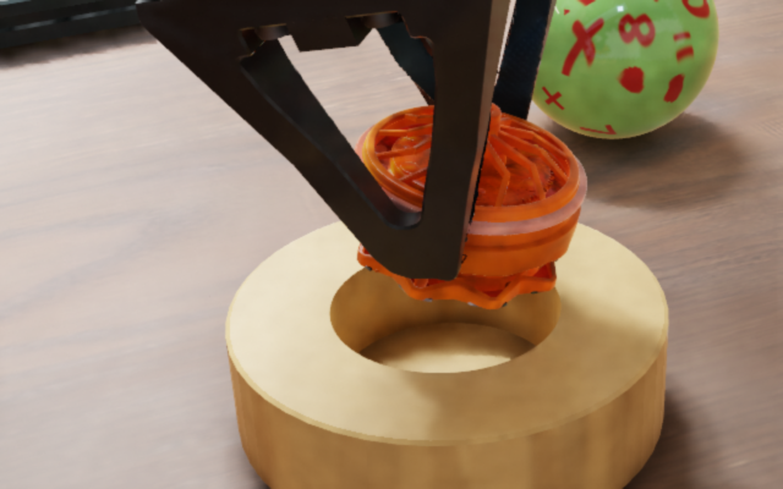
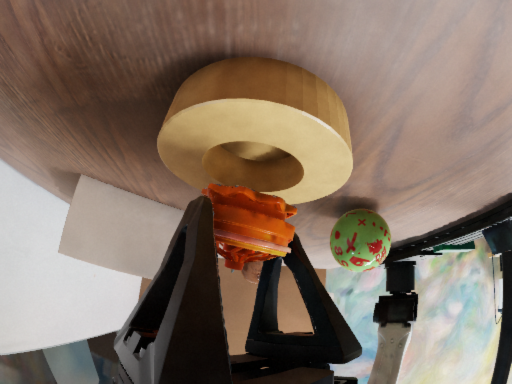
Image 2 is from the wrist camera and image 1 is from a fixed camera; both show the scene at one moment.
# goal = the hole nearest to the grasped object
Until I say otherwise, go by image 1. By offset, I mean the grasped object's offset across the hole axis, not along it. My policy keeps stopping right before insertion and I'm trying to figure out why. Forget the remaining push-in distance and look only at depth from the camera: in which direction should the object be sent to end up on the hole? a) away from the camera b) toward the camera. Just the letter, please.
b
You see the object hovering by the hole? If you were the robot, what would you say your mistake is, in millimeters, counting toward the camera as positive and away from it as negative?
-1.8 mm
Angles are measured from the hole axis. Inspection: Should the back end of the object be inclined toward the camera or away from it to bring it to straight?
The back end should be inclined 3° away from the camera.
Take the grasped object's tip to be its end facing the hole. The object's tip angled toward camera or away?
away
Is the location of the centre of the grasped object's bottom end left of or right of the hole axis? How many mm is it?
Right, 3.4 mm
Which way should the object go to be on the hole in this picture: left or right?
left
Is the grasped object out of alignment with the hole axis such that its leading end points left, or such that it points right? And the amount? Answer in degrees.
Left, 10°
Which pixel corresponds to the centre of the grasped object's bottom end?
[457, 246]
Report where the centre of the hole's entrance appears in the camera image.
[444, 305]
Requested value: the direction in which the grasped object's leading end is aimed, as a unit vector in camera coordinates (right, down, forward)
[-0.11, 0.83, 0.54]
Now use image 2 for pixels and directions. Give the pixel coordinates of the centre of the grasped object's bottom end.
[249, 200]
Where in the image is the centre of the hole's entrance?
[252, 171]
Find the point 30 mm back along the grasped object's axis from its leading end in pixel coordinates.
[235, 257]
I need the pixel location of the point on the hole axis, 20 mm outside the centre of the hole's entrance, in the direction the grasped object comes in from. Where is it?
[247, 207]
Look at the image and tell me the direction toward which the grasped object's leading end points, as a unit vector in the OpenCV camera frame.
[0.22, -0.94, 0.25]
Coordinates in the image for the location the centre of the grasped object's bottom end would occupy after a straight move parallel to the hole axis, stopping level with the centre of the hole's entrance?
[252, 174]
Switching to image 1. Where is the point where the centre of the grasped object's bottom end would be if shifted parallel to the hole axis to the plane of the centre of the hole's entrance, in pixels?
[459, 300]
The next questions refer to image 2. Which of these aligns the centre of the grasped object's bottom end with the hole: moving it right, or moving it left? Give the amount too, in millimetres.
Left, 0.6 mm
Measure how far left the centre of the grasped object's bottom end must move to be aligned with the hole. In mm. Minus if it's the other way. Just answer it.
0.6
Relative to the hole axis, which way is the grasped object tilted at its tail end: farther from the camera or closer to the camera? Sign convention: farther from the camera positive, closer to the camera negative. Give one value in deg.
8
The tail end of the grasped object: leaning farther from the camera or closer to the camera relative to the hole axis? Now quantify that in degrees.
Farther, 8°
